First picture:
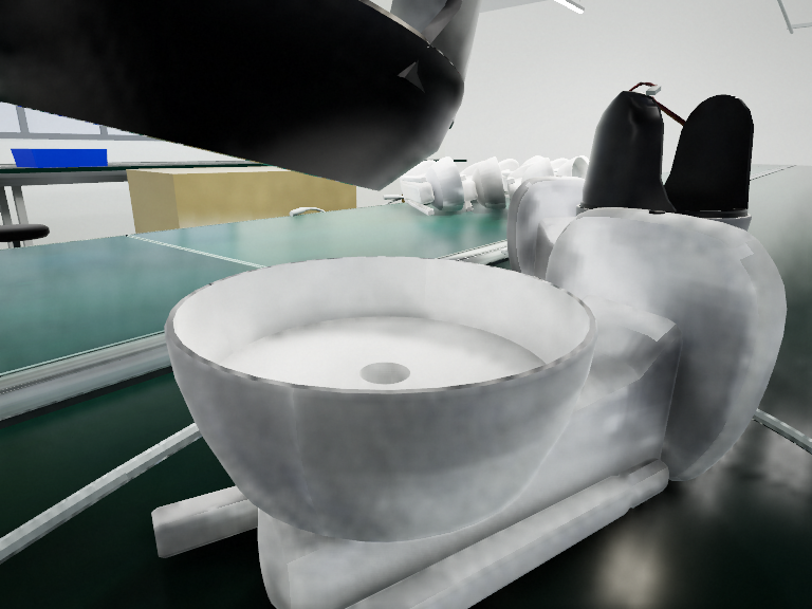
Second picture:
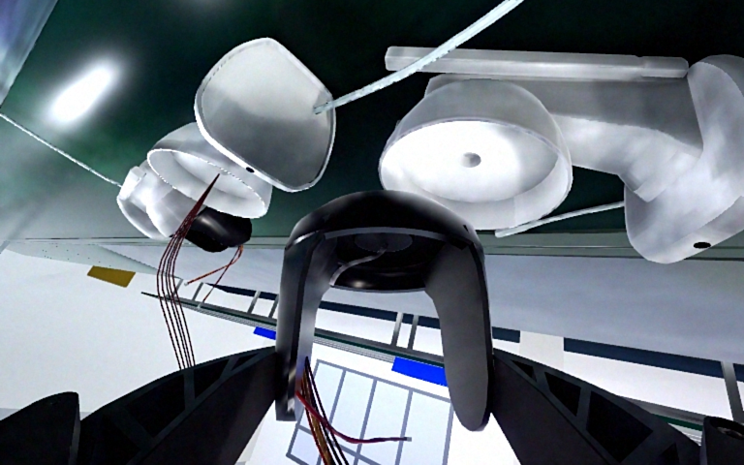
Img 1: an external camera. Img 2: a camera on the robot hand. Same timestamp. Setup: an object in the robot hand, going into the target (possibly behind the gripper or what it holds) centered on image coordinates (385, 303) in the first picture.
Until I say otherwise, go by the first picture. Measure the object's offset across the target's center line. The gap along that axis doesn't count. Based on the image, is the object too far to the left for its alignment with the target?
Yes

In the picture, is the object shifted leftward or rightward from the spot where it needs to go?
It's shifted leftward.

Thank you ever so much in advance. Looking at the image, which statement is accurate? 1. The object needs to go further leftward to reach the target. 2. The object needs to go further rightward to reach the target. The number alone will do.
2

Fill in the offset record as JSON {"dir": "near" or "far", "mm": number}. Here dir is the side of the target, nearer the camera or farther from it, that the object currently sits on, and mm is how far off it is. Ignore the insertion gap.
{"dir": "near", "mm": 6.6}

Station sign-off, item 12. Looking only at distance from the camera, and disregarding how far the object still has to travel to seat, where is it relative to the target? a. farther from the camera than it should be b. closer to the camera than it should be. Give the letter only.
b

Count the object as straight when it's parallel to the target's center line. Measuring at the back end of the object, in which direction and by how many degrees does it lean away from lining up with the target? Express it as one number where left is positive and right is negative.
-13°

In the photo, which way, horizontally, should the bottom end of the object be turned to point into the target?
Right

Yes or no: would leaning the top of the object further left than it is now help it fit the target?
yes

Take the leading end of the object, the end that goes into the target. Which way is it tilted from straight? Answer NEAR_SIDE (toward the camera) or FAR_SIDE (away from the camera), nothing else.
NEAR_SIDE
